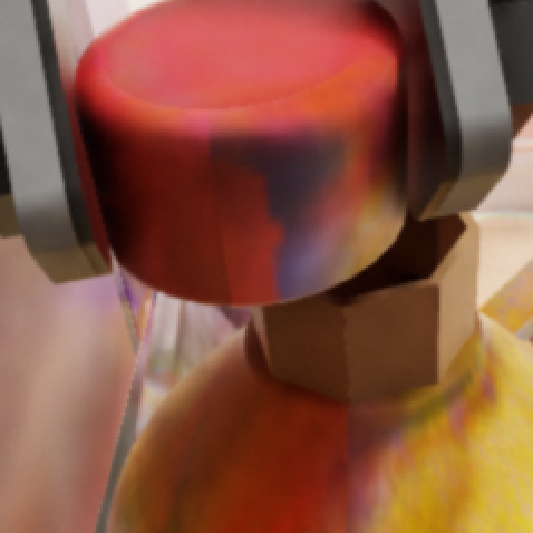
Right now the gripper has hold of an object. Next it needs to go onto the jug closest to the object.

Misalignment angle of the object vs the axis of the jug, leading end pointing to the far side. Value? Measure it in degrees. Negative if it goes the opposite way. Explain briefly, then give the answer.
If it were straight, the object would be seen about 55° from end-on
It's seen about 56° from end-on
Its top leans 56 - 55 = 1° to the far side, so its leading end points to the near side
Final answer: -1

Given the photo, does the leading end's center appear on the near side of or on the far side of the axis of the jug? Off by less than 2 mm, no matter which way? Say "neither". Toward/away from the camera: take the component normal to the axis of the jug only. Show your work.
Leading end at (256, 217), jug at (355, 227)
Gap along the axis ≈ 6.2 mm
Pushed straight on, it lands at (262, 258)
Its miss has a component of 19.7 px to the near side
Scale that way ≈ 4.84 px/mm
Offset = 19.7 / 4.84 = 4.1 mm
Final answer: Near side
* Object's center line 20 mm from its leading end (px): (235, 60)
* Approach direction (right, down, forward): [0.14, 0.68, 0.72]
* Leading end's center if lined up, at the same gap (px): (353, 186)
